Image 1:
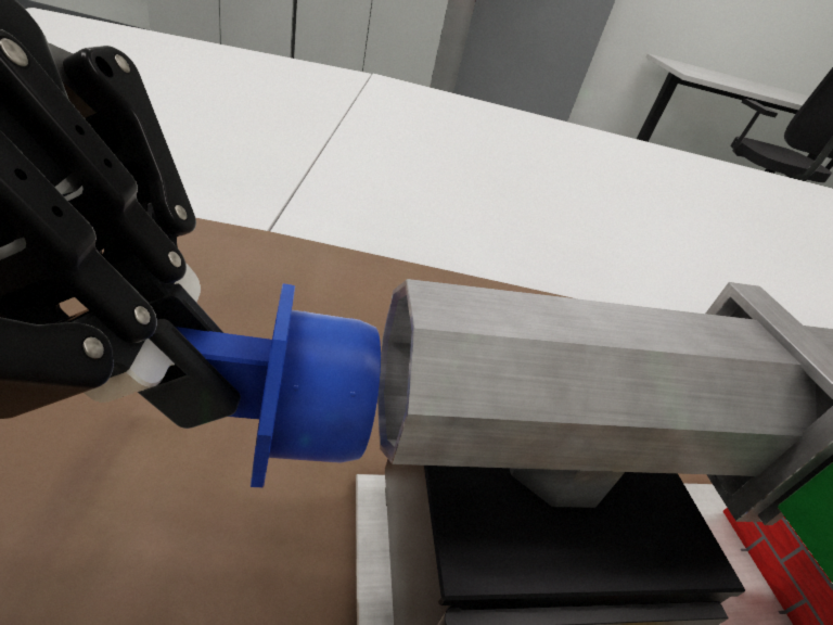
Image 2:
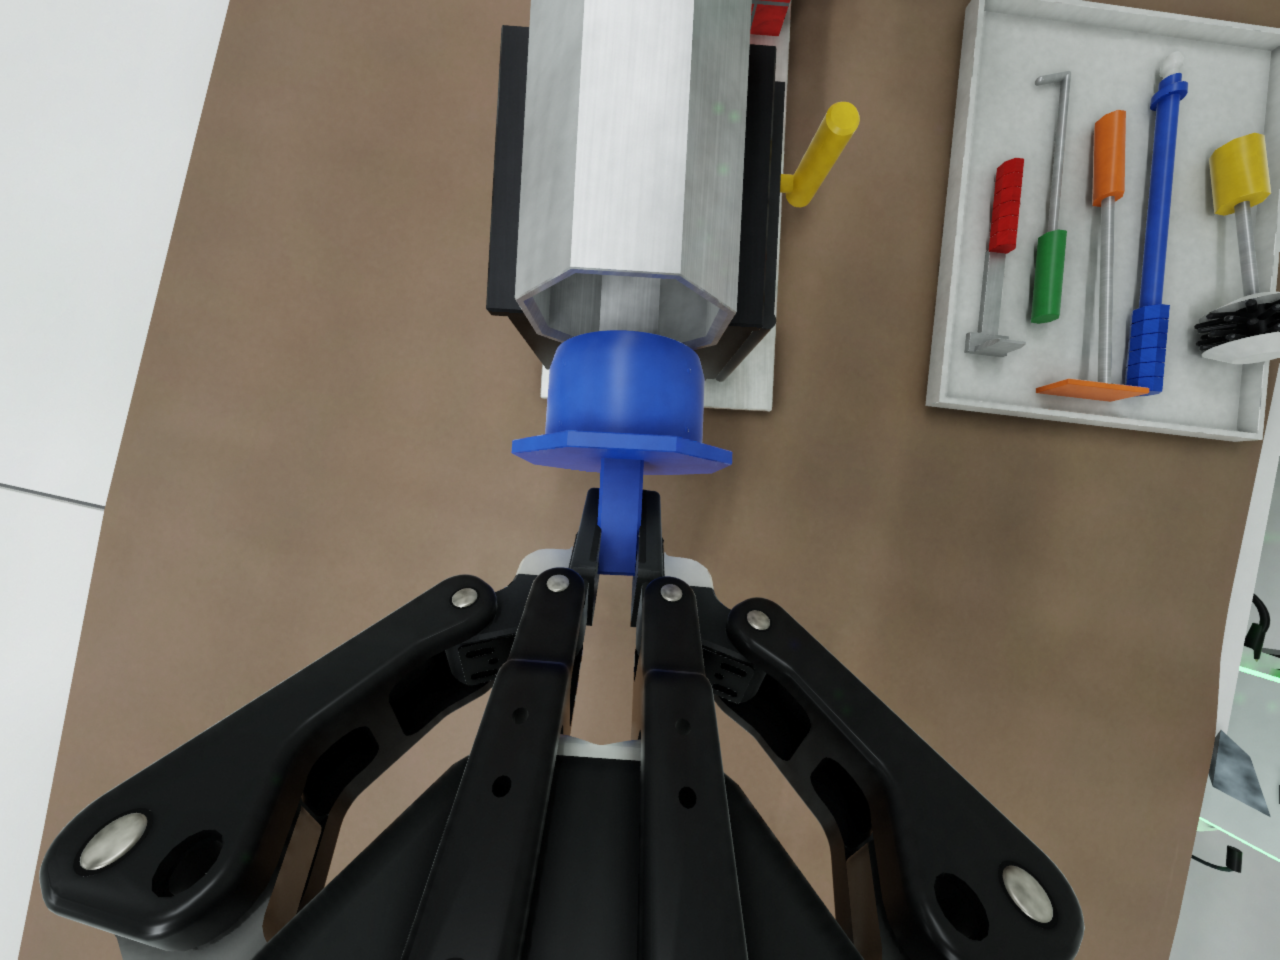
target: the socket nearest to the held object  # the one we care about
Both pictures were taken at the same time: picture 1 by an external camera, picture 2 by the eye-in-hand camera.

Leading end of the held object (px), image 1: (365, 391)
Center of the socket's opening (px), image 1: (392, 368)
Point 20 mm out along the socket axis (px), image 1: (332, 364)
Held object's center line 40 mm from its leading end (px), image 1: (245, 378)
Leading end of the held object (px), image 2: (628, 362)
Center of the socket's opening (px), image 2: (626, 324)
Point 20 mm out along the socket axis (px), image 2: (623, 393)
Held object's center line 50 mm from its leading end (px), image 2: (620, 519)
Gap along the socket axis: 7.5 mm
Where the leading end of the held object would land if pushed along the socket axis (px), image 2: (629, 338)
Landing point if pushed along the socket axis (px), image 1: (386, 392)

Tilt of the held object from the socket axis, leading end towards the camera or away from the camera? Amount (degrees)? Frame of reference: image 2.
Away, 3.9°

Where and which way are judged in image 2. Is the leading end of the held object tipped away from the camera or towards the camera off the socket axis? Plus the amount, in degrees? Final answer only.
Away, 3.9°

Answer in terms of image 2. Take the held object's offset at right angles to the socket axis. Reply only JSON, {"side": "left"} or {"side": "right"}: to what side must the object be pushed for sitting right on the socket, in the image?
{"side": "left"}

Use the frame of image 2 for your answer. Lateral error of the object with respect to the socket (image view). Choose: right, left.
Right

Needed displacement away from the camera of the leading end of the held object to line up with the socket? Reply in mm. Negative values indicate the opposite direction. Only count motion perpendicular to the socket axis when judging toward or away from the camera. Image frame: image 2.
-11.2

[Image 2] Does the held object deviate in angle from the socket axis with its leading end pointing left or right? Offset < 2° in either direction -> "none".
none

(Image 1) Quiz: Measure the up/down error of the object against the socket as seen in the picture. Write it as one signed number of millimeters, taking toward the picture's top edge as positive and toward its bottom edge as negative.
-8.3 mm
